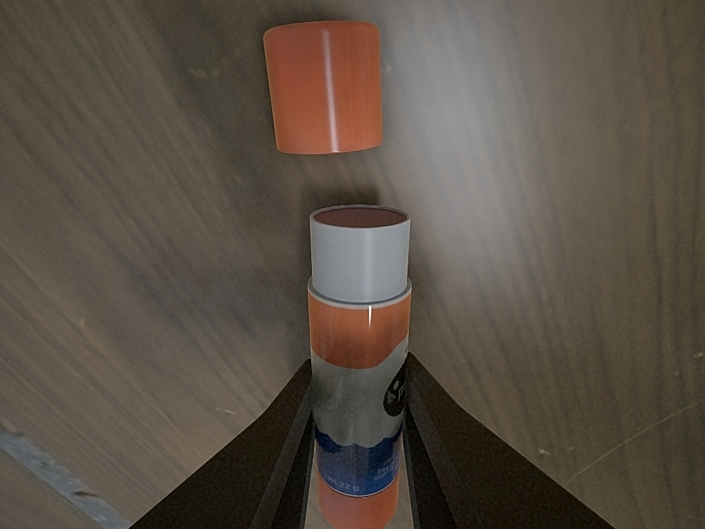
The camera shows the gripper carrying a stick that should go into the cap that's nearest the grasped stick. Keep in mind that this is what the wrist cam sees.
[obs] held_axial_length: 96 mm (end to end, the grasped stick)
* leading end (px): x=360, y=214
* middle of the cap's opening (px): x=330, y=144
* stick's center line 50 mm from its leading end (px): x=358, y=383
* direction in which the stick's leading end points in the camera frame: [0.00, -0.93, -0.36]
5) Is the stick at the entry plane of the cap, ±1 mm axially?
no
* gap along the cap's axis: 1.5 cm
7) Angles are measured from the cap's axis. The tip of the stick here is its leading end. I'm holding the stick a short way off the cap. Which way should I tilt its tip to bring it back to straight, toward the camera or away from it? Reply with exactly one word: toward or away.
toward
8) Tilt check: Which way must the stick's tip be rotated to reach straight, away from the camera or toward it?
The tip must be rotated 6° toward the camera.
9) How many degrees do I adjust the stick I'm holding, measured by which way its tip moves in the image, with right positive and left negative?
-3°
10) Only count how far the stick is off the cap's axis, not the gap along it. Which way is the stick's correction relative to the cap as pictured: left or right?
Left
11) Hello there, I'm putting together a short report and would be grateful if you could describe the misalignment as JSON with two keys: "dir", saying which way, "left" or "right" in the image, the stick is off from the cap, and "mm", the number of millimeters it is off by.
{"dir": "right", "mm": 6}
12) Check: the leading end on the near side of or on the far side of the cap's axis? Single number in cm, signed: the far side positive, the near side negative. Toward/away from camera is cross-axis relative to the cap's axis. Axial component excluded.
-1.5
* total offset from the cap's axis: 1.6 cm
